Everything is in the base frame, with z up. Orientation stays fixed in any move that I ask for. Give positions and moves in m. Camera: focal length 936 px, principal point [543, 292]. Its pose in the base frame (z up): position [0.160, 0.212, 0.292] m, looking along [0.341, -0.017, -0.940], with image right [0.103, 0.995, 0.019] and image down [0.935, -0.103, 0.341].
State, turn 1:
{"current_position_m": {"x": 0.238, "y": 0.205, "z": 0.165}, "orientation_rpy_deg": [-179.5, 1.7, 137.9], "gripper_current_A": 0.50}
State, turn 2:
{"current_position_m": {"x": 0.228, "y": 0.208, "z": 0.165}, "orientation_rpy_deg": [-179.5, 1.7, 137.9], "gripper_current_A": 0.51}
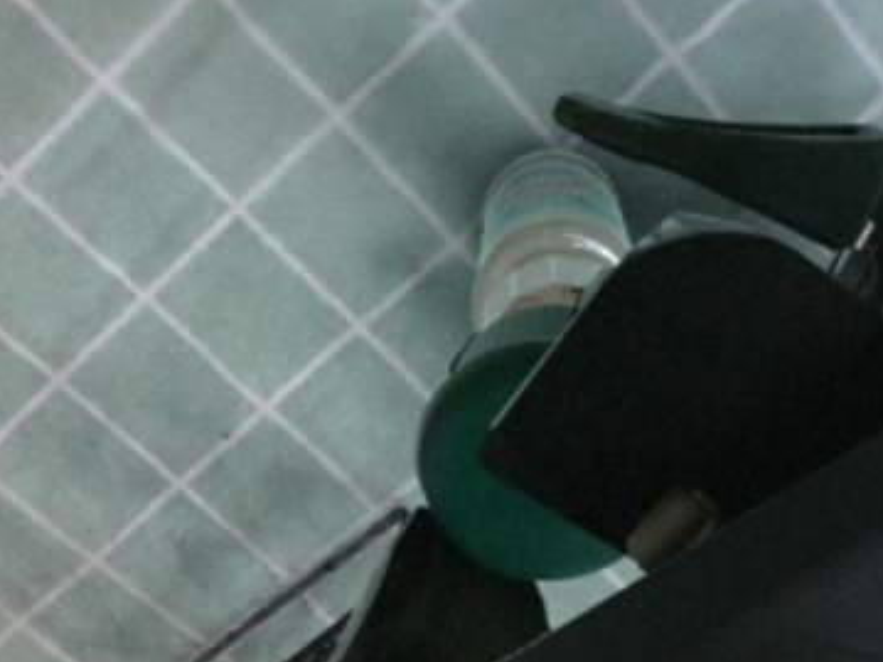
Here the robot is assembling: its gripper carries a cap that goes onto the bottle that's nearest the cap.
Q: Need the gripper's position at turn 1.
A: {"x": 0.238, "y": 0.205, "z": 0.165}

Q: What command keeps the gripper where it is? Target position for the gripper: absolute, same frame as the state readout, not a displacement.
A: {"x": 0.228, "y": 0.208, "z": 0.165}

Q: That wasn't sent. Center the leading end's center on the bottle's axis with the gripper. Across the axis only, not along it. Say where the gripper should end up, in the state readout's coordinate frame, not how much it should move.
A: {"x": 0.230, "y": 0.210, "z": 0.165}
